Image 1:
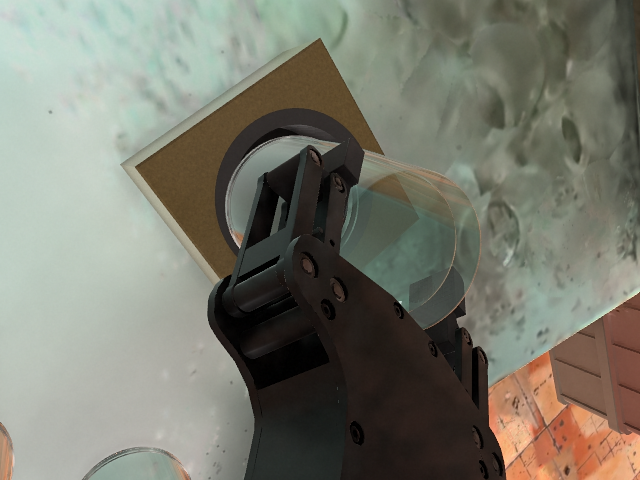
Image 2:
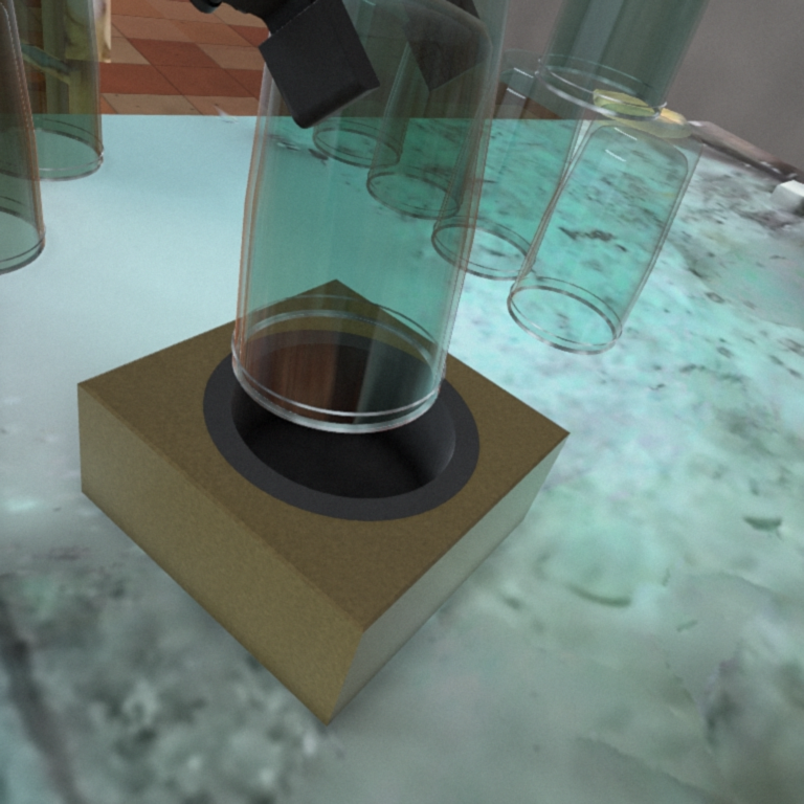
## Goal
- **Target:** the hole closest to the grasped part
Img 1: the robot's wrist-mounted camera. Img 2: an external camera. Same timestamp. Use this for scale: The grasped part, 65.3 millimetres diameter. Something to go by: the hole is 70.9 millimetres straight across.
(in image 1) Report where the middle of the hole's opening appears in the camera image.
[299, 196]
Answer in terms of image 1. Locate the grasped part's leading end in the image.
[290, 204]
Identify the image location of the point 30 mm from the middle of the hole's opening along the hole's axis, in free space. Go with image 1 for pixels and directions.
[326, 201]
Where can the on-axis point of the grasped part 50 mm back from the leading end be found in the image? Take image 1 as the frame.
[333, 222]
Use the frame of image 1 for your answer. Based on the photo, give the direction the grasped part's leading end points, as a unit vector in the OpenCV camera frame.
[-0.38, -0.20, 0.90]
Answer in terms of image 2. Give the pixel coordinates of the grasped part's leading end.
[338, 367]
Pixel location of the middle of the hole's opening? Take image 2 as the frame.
[346, 412]
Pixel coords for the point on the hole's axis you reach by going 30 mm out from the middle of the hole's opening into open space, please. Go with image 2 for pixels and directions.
[367, 335]
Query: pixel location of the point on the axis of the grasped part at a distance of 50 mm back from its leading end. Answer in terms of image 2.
[361, 215]
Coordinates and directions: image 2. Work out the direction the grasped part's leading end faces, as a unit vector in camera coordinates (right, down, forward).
[-0.18, 0.79, 0.58]
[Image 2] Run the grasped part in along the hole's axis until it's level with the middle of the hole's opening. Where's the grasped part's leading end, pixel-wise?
[332, 393]
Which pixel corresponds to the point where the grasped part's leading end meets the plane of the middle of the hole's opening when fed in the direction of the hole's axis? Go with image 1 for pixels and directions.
[282, 202]
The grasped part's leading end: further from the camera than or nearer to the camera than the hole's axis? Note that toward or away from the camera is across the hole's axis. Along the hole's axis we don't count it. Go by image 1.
nearer
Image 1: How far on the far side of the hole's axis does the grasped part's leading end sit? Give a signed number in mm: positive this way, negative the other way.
-9
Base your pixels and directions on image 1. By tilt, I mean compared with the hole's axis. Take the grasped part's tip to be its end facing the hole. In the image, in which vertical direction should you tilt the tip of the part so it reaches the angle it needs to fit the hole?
Down
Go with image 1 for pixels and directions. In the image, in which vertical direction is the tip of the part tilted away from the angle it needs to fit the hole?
Up
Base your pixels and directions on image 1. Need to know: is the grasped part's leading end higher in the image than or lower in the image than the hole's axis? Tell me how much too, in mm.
lower, 4 mm
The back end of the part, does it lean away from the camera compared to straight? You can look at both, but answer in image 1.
No
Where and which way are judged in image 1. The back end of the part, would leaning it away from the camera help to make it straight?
Yes
